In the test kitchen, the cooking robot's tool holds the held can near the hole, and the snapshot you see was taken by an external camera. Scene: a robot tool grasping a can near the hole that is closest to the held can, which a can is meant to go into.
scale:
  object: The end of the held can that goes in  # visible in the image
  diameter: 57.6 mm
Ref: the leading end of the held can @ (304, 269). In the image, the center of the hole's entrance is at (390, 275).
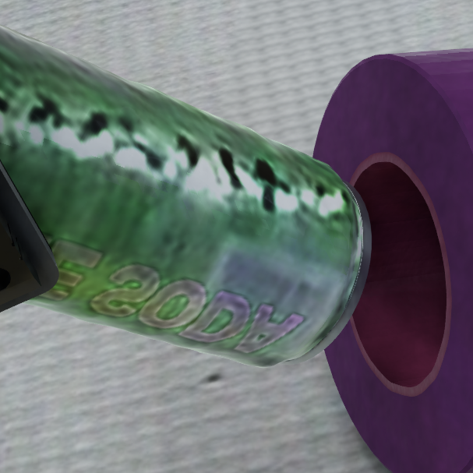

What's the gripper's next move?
Tilt the can's tail end 21° down in the image and 19° away from the camera, pivoting on its leading end. Shift the can 4.6 mm down in the image and 2.5 mm away from the camera. Then push it straight in.
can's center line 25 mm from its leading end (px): (229, 244)
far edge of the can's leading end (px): (246, 267)
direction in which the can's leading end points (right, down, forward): [0.78, 0.23, 0.59]
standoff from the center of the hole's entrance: 26.0 mm
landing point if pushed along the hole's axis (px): (392, 258)
